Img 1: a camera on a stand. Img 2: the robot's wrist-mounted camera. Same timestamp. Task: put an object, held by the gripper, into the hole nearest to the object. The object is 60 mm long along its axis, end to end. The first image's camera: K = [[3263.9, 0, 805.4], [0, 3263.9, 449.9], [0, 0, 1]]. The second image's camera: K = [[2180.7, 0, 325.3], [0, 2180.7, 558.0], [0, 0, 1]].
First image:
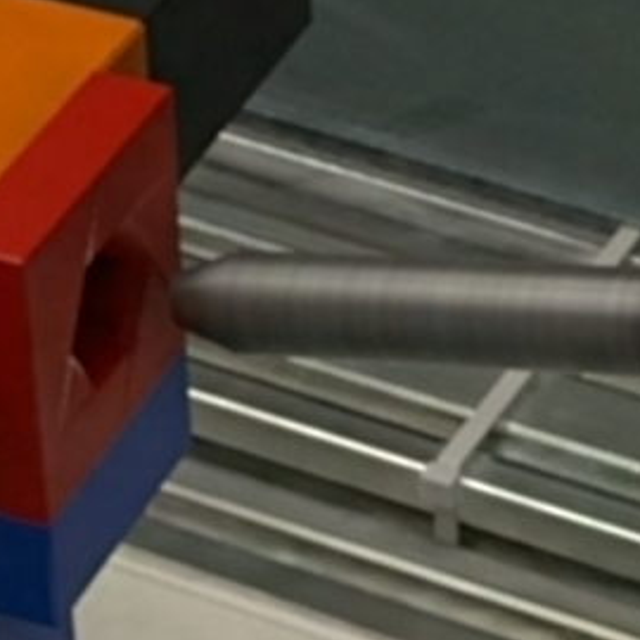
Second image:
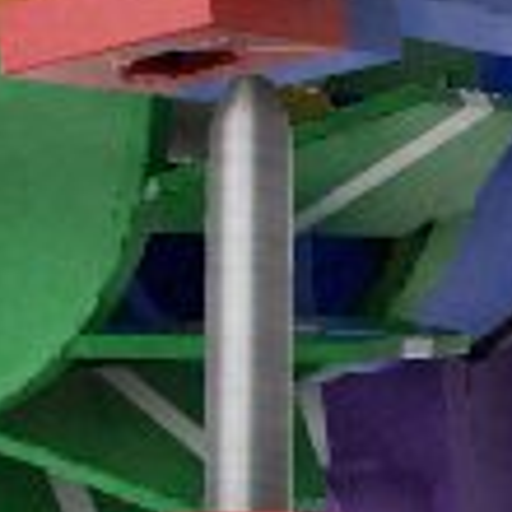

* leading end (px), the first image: (179, 299)
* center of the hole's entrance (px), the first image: (110, 305)
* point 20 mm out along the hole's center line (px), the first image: (449, 392)
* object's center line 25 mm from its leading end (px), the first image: (588, 319)
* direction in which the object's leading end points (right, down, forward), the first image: [-0.95, -0.06, 0.32]
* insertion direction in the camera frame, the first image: [-0.95, -0.24, 0.18]
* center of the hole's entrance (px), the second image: (178, 62)
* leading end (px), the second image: (251, 80)
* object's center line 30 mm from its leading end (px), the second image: (247, 499)
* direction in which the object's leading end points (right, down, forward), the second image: [0.00, -0.99, 0.14]
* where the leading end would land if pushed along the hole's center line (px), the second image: (247, 53)
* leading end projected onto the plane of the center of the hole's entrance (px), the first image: (148, 291)
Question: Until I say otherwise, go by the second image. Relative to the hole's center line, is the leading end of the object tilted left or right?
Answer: right
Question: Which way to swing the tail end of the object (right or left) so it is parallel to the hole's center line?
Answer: right
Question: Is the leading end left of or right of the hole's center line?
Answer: right
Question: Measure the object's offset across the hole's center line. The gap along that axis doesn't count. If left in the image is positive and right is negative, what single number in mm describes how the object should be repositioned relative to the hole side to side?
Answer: +4.9 mm
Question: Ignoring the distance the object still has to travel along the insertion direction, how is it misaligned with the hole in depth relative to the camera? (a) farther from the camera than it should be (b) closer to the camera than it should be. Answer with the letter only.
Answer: b
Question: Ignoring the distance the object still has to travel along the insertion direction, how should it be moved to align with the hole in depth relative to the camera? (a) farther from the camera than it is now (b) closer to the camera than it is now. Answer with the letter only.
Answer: a
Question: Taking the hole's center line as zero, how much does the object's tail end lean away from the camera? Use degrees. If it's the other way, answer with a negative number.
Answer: -11
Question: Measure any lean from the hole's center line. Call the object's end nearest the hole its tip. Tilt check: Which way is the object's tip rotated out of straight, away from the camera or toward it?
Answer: The tip is rotated 11° away from the camera.
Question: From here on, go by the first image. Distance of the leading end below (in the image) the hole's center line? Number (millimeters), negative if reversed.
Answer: -1.3
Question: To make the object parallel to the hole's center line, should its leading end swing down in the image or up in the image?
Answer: up
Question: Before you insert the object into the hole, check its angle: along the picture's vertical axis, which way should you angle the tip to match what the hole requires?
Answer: Up
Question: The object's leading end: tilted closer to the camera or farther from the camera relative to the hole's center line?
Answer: farther
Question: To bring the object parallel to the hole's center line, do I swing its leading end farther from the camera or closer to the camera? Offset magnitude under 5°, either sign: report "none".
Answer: closer
